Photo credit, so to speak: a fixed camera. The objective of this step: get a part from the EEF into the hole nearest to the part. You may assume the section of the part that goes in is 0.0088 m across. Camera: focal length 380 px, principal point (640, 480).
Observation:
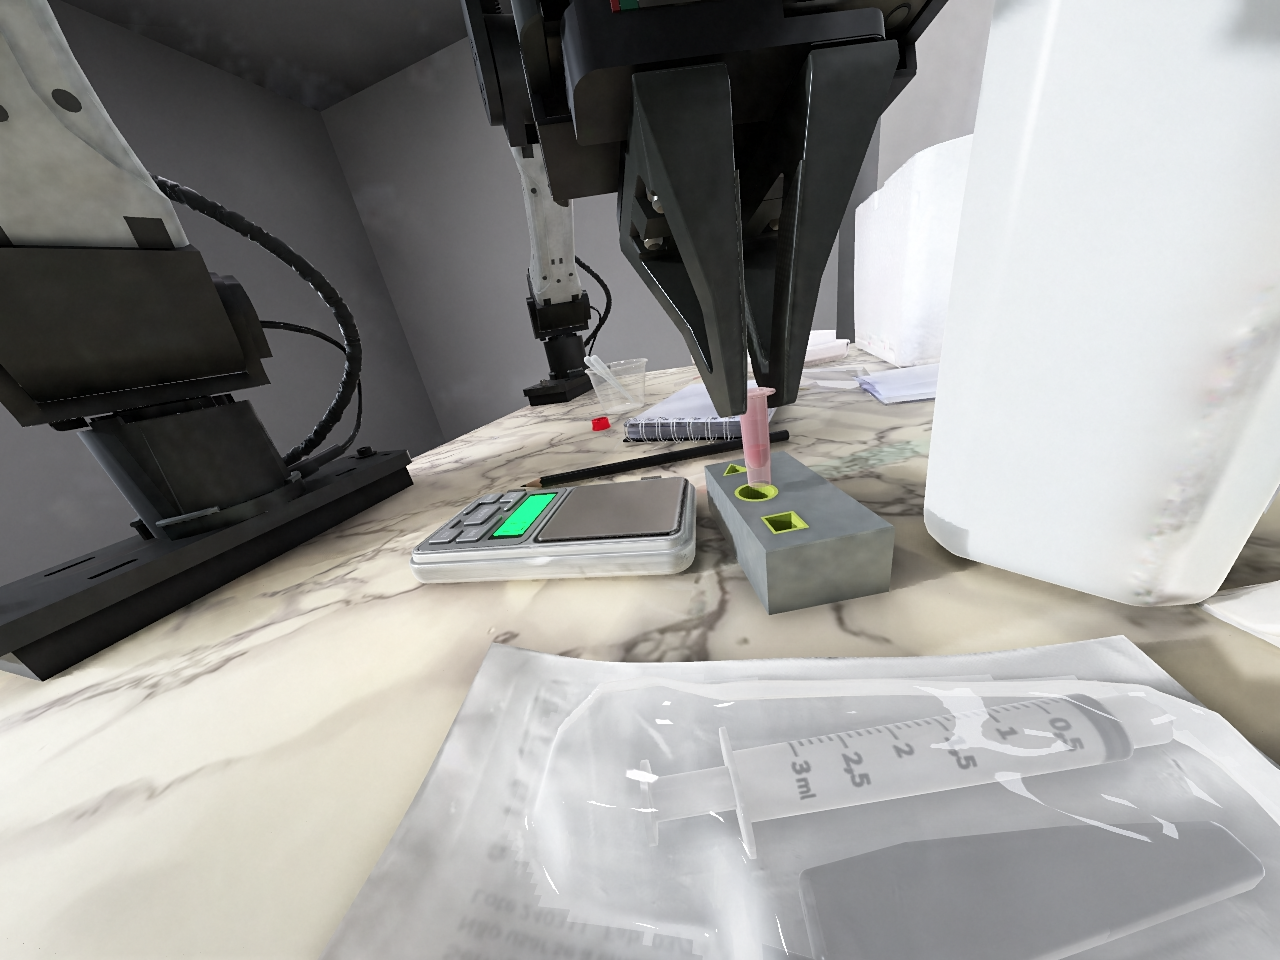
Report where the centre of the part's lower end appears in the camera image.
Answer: (759, 483)

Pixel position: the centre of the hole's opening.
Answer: (756, 491)

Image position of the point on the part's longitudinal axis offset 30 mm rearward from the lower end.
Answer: (752, 399)

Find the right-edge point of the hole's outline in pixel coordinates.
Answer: (774, 490)

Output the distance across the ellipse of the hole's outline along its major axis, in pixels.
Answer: 36 px

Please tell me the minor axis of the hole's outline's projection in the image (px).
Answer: 15 px

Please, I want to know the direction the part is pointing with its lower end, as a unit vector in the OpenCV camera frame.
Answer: [0.18, 0.93, 0.31]

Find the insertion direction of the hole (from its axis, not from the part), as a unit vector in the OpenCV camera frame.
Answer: [0.17, 0.91, 0.38]

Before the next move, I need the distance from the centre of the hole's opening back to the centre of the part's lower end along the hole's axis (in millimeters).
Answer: 5 mm

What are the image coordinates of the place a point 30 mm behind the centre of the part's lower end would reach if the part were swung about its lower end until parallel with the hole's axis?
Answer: (755, 399)

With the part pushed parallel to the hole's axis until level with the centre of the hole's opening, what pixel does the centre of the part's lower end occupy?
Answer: (760, 495)

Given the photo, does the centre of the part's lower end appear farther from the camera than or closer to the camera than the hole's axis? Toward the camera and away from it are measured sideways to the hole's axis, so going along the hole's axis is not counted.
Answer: Closer

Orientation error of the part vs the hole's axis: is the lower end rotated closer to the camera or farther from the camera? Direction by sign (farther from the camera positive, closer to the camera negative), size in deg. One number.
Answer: -4

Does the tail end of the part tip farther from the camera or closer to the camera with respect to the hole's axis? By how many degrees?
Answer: Farther, 4 degrees

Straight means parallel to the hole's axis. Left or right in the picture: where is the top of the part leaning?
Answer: Left

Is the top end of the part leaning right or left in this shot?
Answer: Left.

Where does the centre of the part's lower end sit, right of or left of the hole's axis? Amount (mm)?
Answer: Right, 1 mm

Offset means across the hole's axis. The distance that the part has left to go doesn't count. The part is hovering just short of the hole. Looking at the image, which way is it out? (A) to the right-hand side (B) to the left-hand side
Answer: A

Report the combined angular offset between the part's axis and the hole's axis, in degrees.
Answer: 4 degrees

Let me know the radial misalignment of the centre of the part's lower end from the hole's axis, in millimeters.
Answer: 3 mm
